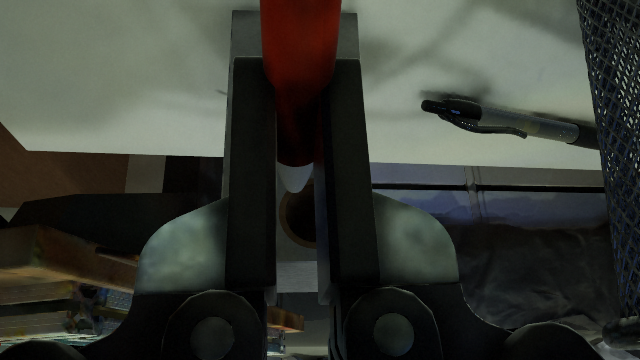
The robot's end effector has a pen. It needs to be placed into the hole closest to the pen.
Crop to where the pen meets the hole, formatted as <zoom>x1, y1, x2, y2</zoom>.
<zoom>160, 30, 420, 290</zoom>
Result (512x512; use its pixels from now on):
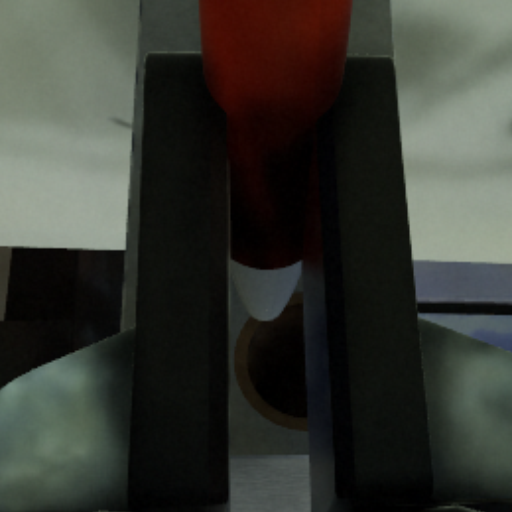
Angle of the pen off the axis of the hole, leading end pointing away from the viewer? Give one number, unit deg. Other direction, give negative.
-8.8
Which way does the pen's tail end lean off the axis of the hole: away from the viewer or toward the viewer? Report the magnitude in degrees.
8.8° away
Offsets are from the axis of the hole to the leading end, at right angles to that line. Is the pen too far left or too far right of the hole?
left
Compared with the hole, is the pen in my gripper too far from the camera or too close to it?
It's too close to the camera.
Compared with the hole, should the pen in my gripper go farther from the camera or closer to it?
It should go farther from the camera.
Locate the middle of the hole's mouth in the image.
(307, 359)
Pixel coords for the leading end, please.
(264, 306)
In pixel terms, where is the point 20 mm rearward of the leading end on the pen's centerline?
(267, 201)
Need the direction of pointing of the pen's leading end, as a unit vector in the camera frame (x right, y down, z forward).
[-0.06, 0.52, 0.85]
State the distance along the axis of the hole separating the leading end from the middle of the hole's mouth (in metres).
0.0238
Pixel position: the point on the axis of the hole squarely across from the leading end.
(318, 294)
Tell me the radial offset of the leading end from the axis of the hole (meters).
0.0065
